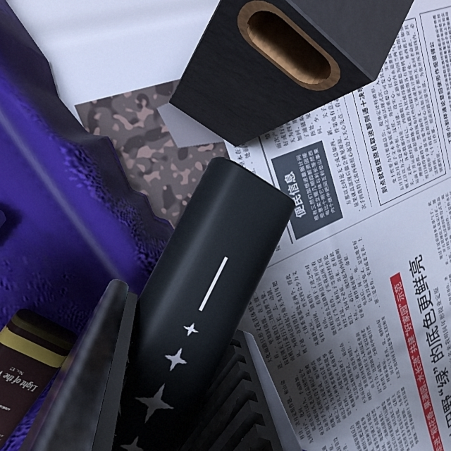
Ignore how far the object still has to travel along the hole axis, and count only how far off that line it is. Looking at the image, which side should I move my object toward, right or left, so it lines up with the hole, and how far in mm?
Left, 6.4 mm

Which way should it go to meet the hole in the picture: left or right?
Left

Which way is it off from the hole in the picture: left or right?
Right
